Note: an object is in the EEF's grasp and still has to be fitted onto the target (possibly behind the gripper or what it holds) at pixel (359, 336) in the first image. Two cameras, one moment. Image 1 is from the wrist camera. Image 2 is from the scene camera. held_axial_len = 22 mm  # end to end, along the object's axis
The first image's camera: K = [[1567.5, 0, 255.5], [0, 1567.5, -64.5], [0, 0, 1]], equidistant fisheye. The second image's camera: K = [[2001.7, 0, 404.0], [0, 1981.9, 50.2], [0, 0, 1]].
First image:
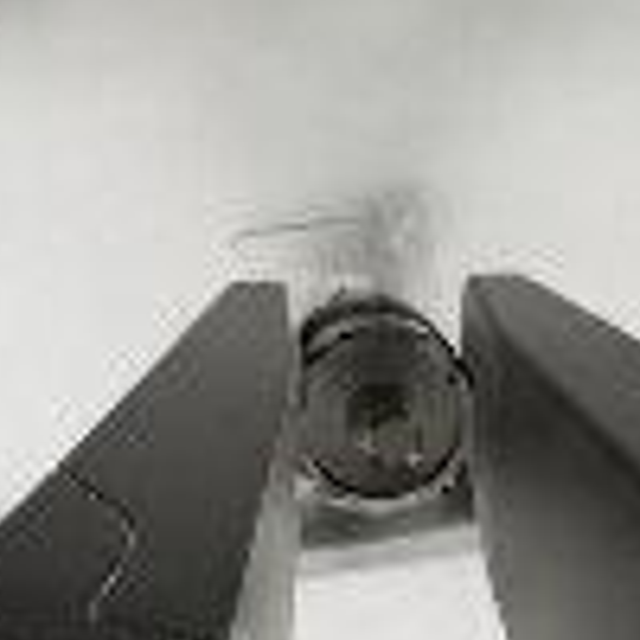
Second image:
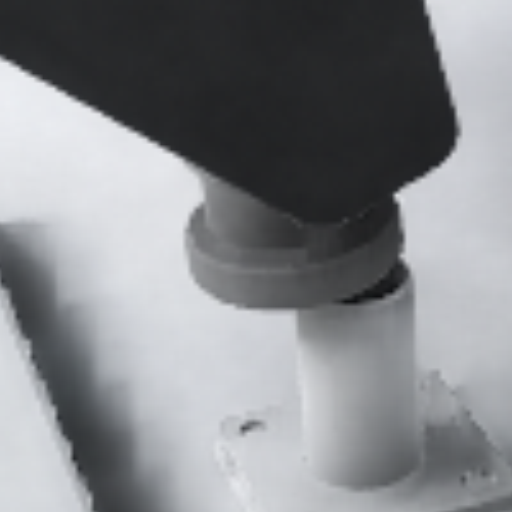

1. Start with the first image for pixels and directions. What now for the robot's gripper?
Tilt the object's rear end 3° up in the image, pivoting on its leading end. Shift the object 3.6 mm up in the image. Then slide it straight on.
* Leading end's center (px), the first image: (363, 385)
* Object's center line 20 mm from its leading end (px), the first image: (391, 435)
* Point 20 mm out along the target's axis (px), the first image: (387, 362)
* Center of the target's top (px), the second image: (351, 274)
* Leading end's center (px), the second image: (297, 257)
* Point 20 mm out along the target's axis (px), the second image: (332, 7)
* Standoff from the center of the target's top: 2.1 mm
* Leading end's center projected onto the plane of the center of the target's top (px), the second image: (299, 284)
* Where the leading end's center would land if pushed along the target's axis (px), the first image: (361, 382)
